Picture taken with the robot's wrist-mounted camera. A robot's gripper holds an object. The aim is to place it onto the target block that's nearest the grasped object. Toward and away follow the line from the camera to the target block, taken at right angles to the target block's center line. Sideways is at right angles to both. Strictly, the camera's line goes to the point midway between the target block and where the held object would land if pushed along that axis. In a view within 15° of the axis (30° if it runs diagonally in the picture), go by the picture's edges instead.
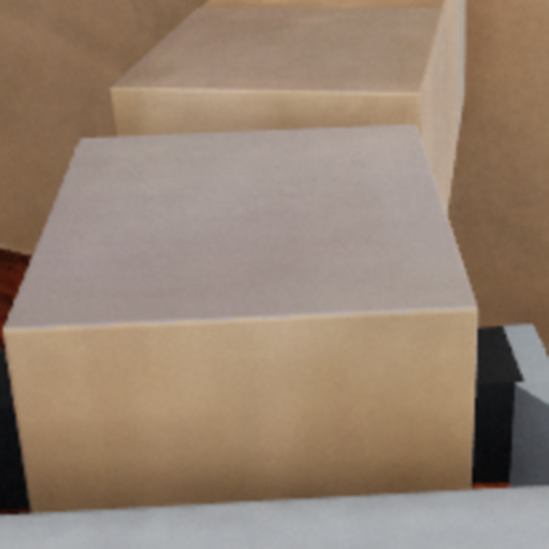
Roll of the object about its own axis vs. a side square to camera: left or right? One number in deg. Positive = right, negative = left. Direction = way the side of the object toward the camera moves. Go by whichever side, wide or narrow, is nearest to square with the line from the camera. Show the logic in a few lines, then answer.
Across its leading end, its midline runs from [96, 288] to [415, 276]
Square to the camera, that would run from [95, 279] to [414, 285]
So it's rolled about 4° left
Final answer: -4
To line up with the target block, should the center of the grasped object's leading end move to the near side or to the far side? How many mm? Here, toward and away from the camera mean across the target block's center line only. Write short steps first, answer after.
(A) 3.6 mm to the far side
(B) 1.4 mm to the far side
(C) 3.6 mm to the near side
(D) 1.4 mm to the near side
Leading end at [256, 282], target block at [270, 242]
Gap along the axis ≈ 9.2 mm
Pushed straight on, it lands at [266, 259]
Its miss has a component of 16.6 px to the far side
Scale that way ≈ 4.6 px/mm
Offset = 16.6 / 4.6 = 3.6 mm
Final answer: C
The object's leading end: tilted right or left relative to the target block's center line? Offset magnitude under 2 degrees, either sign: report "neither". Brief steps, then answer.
Leading end at [256, 282]
50 mm back along its center line: [251, 466]
If it were straight, that would be at [177, 454]
The difference has a component of 73.0 px right
At about 7.12 px/mm, that's 73.0 / 7.12 = 10.3 mm
Its back end leans asin(10.3 / 50) = 12° that way, so its leading end points left
Final answer: left
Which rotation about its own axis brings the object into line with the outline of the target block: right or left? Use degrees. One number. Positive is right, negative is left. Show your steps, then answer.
Across its leading end, its midline runs from [96, 288] to [415, 276]
Matched to the target block, that would run from [96, 291] to [415, 273]
So it's rolled about 1° right
Final answer: -1
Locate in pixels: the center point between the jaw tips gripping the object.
[253, 369]
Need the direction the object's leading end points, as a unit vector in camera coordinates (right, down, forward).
[-0.03, -0.38, 0.93]
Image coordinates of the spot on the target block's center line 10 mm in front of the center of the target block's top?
[258, 266]
